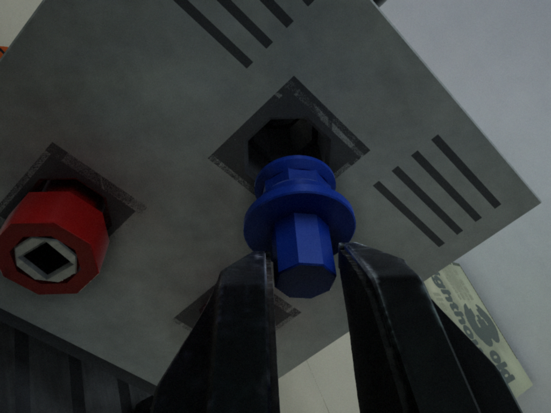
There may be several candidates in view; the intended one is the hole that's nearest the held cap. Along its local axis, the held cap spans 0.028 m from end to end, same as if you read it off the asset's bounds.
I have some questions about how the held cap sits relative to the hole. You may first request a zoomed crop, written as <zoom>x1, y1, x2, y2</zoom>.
<zoom>140, 120, 370, 350</zoom>
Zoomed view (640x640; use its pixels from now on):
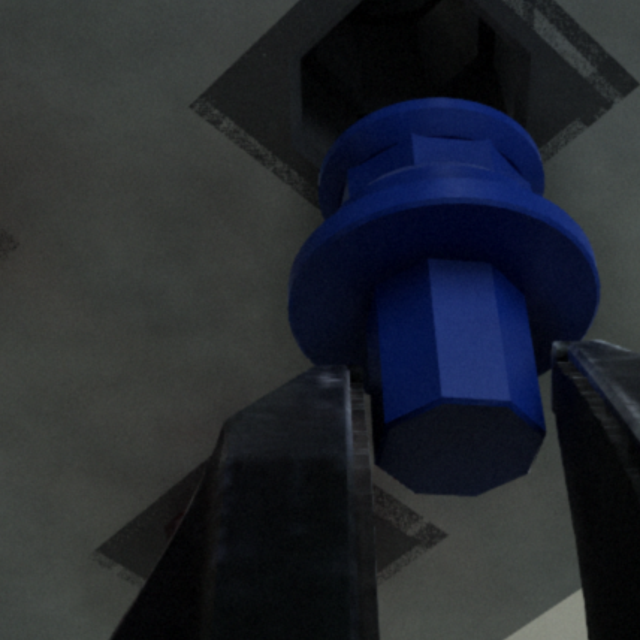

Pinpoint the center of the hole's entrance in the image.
[408, 98]

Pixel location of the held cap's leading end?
[428, 166]

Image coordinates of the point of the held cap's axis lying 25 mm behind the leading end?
[456, 415]

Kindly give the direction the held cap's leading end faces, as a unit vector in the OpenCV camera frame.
[-0.05, -0.72, 0.69]

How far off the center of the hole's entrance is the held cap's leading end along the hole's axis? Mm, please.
10.7 mm

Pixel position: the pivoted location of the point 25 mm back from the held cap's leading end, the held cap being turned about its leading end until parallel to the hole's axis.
[463, 366]

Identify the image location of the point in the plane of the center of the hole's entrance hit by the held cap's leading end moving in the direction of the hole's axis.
[417, 100]

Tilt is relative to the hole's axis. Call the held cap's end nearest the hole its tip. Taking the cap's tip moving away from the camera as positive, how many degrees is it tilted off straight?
-11°

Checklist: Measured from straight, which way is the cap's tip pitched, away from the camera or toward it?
The tip is pitched 11° toward the camera.

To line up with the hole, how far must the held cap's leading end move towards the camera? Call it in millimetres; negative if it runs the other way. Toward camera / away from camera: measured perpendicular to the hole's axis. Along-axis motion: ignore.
0.3

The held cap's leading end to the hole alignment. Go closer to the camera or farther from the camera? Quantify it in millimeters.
Closer, 0.3 mm

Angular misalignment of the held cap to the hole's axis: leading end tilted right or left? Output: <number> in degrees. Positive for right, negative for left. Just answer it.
2

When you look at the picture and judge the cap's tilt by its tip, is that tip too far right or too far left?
The tip is too far right.
